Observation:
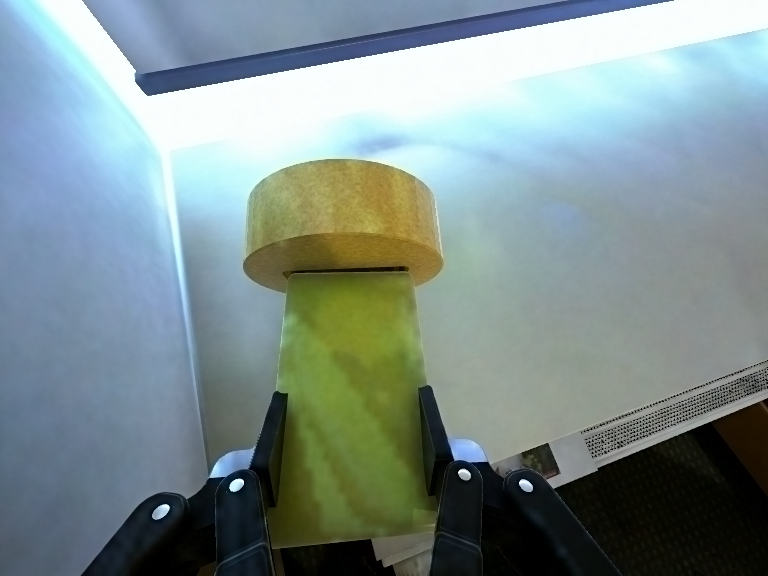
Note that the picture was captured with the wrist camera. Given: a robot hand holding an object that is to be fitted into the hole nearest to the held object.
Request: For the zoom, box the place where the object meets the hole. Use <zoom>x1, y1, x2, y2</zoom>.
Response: <zoom>140, 126, 590, 576</zoom>
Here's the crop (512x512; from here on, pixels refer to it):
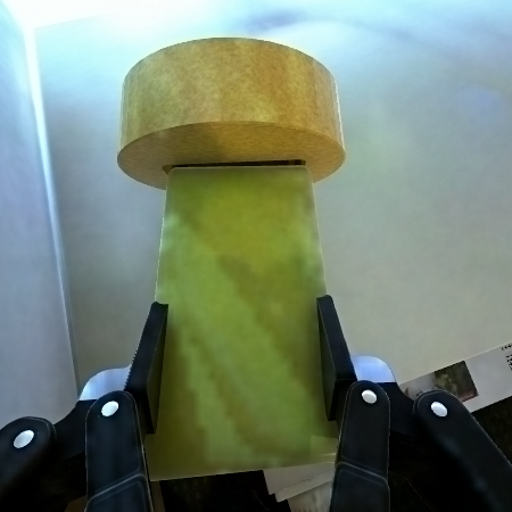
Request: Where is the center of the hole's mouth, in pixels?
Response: (236, 170)
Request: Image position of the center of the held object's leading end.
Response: (241, 175)
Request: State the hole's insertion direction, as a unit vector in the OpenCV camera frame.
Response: [-0.06, -0.96, 0.27]
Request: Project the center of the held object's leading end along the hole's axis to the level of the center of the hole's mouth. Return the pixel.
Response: (240, 169)
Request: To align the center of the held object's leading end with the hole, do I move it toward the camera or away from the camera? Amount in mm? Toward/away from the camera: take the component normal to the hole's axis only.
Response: 2.1 mm away
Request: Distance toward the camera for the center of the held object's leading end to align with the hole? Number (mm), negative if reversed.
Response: -2.1
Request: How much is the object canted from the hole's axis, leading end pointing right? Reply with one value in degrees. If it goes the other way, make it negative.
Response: 1
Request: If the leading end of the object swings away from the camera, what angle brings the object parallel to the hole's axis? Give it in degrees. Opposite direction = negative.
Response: -14
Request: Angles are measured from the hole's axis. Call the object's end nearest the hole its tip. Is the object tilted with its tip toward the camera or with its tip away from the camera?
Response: It's tilted 14° with its tip away from the camera.
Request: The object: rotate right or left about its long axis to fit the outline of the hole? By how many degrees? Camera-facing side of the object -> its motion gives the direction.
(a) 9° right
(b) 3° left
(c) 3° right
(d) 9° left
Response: b
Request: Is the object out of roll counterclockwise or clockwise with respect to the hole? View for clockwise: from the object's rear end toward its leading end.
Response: clockwise
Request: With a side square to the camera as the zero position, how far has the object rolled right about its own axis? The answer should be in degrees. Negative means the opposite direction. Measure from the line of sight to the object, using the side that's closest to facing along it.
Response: 0
